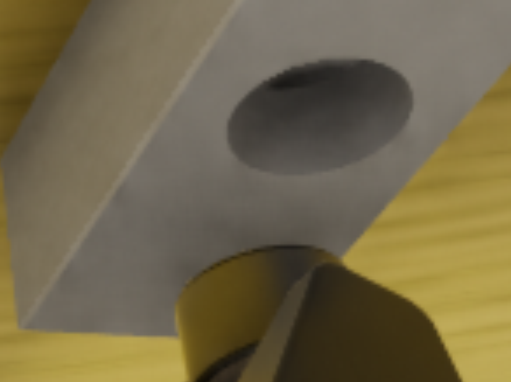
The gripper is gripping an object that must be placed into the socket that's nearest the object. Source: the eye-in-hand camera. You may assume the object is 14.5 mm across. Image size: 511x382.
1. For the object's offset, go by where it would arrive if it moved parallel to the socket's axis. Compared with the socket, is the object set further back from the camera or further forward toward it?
Further back
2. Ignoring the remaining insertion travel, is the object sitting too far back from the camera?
Yes.
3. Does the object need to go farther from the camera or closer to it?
Closer to the camera, by 10 mm.
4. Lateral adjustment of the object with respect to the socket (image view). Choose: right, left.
Right
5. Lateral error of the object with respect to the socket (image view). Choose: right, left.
Left
